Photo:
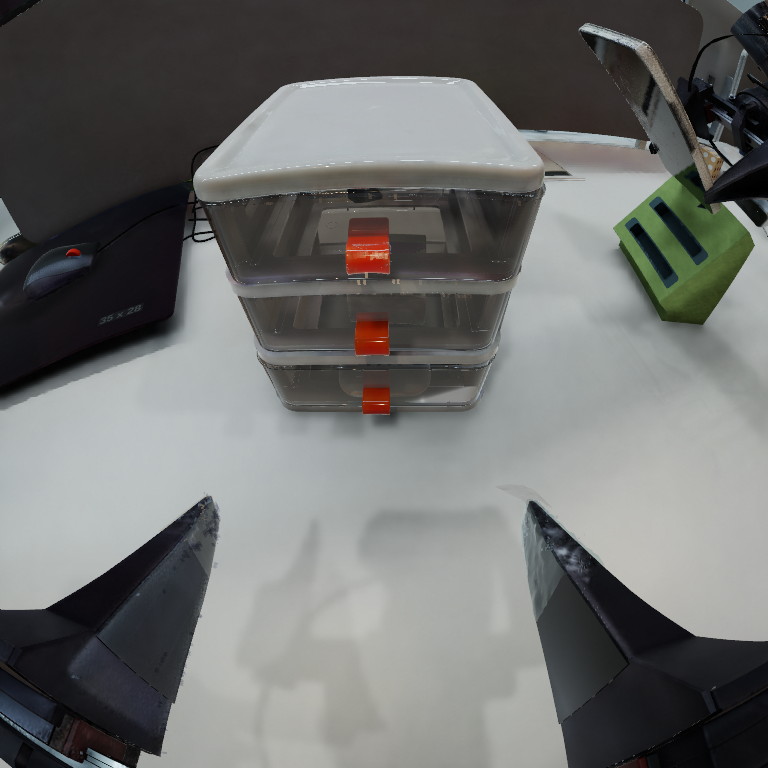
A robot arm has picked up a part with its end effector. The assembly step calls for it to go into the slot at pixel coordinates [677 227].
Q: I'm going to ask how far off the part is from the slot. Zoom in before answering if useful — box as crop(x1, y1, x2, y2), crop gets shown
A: crop(458, 20, 768, 330)
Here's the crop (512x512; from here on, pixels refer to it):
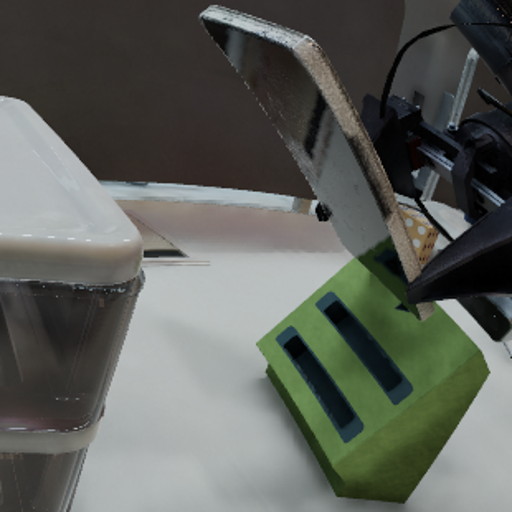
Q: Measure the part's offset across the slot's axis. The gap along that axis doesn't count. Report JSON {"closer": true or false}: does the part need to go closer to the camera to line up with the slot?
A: {"closer": true}
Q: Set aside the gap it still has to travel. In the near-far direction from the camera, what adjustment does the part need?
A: Move it nearer the camera.
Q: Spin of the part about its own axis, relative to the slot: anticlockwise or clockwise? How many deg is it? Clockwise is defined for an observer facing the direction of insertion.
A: anticlockwise, 2°
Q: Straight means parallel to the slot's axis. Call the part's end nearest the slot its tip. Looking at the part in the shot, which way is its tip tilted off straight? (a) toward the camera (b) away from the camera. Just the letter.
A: b
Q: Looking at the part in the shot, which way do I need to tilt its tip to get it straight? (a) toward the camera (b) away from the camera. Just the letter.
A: a
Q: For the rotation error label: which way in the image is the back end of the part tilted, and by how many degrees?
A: Right, 8°
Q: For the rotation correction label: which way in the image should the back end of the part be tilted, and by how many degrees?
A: Left, 8°
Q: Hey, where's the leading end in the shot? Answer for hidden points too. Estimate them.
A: (388, 278)
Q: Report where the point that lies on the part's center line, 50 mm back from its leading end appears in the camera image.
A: (360, 214)
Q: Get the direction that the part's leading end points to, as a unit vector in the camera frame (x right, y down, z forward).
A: [0.79, 0.27, 0.55]
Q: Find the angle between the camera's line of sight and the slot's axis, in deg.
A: 43°
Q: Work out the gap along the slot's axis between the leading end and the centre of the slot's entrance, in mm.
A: 22 mm
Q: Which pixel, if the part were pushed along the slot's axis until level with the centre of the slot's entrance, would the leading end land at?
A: (403, 303)
